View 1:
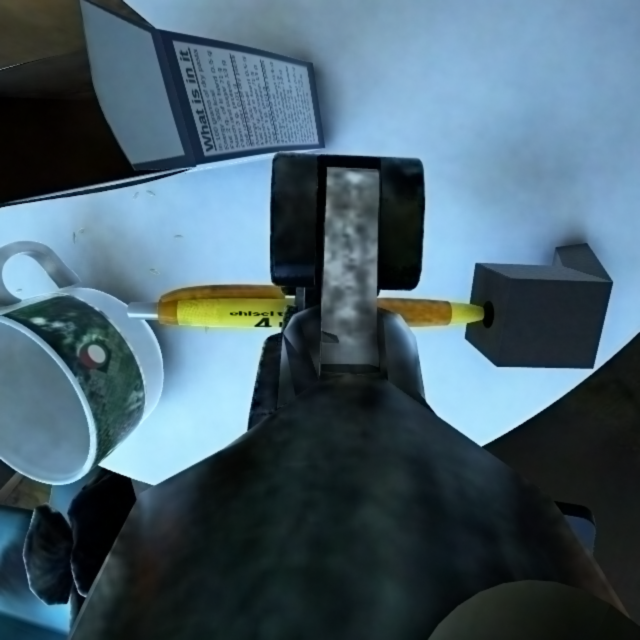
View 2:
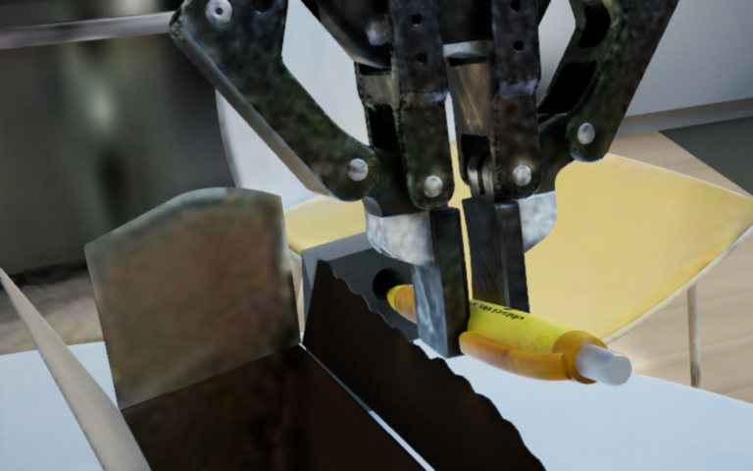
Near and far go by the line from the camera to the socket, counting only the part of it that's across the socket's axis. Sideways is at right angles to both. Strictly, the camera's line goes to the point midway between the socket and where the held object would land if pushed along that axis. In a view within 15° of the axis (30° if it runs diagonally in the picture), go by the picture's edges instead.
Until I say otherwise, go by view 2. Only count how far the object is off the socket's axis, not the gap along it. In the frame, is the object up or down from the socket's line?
It's down from the line in the frame.
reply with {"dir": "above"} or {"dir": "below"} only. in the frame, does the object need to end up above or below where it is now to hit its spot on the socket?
{"dir": "above"}
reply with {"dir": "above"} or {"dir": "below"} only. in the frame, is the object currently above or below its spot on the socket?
{"dir": "below"}
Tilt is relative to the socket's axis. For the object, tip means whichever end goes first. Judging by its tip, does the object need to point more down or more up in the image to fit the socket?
up
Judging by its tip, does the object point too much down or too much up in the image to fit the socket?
down
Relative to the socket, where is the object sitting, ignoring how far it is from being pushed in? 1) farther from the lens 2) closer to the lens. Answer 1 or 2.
1
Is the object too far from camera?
Yes
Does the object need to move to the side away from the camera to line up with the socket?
No
